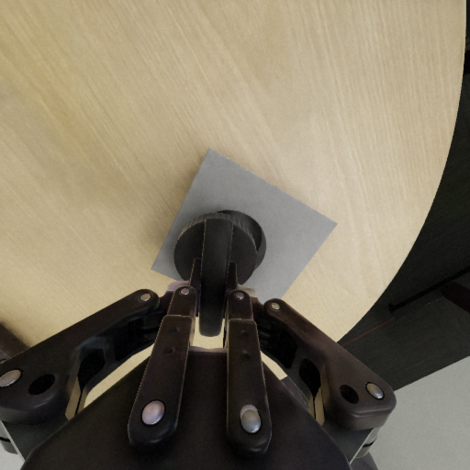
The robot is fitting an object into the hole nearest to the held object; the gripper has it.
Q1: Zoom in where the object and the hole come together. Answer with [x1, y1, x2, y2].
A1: [120, 150, 310, 340]
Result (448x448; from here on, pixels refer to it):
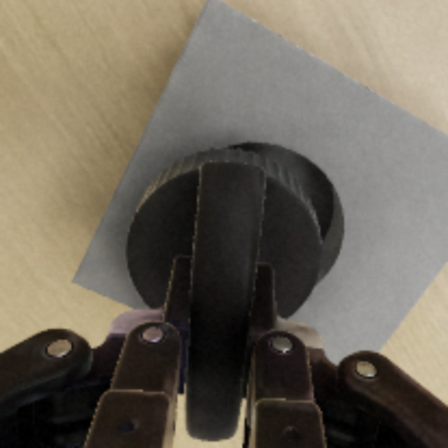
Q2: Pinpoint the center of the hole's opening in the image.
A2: (255, 230)
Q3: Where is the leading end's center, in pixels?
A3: (227, 233)
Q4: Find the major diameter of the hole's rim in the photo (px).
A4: 180
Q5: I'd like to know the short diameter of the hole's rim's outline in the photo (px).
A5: 165
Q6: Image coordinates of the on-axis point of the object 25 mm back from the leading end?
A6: (224, 266)
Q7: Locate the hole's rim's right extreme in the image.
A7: (344, 232)
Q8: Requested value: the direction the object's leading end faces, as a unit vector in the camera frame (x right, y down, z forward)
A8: [-0.05, -0.39, 0.92]
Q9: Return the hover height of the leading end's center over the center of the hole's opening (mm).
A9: 5.0
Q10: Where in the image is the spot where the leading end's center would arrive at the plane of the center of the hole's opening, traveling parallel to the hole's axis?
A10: (227, 227)
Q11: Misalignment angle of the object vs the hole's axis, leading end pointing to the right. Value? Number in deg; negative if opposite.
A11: 0
